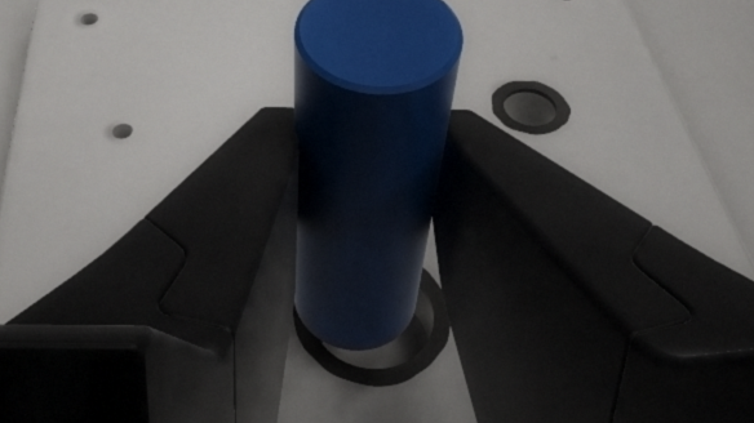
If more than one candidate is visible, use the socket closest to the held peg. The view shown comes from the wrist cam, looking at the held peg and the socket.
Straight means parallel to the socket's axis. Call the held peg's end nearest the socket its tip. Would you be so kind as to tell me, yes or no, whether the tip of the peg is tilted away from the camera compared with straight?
Yes
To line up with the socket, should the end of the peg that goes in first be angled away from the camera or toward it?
toward
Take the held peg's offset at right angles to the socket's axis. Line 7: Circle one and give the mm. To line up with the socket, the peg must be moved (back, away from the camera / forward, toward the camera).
Back, away from the camera, 2.2 mm
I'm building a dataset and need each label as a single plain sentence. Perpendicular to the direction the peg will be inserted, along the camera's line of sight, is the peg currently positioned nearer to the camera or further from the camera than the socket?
It is positioned nearer to the camera.
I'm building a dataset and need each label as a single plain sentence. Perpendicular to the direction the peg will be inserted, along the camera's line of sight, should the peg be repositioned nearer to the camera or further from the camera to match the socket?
It should be repositioned further from the camera.
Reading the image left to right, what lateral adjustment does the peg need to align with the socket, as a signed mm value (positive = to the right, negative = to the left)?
+2.5 mm
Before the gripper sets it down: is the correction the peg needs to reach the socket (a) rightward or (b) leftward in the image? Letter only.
a
